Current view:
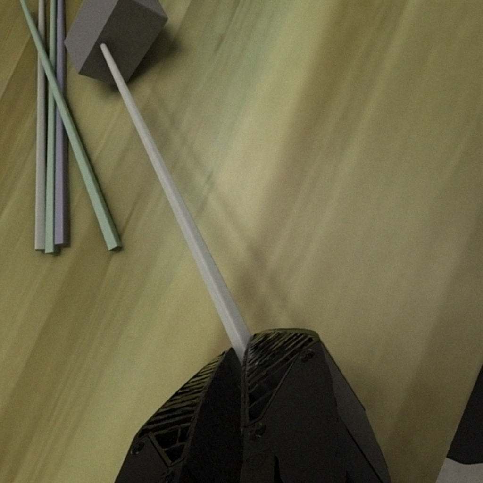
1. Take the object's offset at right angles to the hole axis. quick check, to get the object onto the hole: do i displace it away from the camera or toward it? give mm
away from the camera, 3.2 mm
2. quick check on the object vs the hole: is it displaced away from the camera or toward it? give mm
toward the camera, 3.2 mm
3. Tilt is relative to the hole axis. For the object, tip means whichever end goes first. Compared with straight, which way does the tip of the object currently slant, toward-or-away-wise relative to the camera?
Away from the camera
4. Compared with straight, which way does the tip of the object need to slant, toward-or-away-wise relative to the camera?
Toward the camera
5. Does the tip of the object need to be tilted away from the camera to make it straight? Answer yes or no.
no
